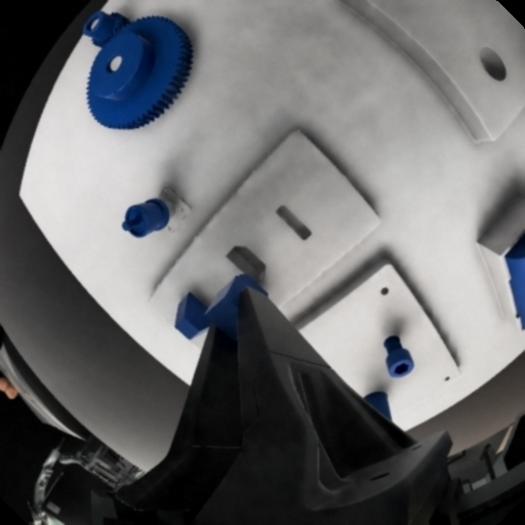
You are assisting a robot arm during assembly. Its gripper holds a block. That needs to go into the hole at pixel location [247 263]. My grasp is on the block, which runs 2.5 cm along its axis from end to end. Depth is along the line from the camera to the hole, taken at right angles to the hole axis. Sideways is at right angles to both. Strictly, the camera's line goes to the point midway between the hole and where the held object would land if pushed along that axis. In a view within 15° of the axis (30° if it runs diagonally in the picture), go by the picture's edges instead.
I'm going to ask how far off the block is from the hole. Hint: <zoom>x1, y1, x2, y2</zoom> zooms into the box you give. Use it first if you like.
<zoom>180, 230, 310, 360</zoom>
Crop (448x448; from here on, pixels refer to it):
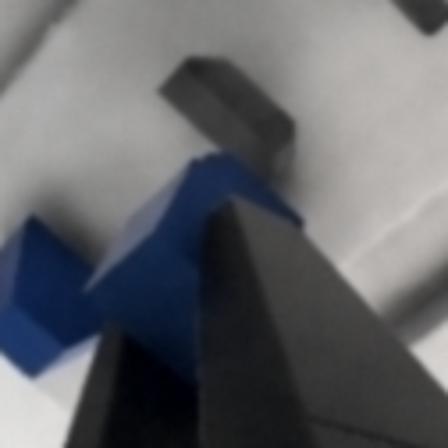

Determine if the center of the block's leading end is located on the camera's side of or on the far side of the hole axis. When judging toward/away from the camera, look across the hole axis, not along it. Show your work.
Leading end at (246,205), hole at (233,116)
Gap along the axis ≈ 4.7 mm
Pushed straight in, it lands at (254,188)
Its miss has a component of 54.6 px away from the camera
Scale that way ≈ 6.89 px/mm
Offset = 54.6 / 6.89 = 7.9 mm
Answer: Far side
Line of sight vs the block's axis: 33 degrees
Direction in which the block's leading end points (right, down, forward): [0.17, -0.41, 0.90]
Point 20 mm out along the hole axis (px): (189,188)
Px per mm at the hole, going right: 8.0
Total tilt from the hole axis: 2 degrees
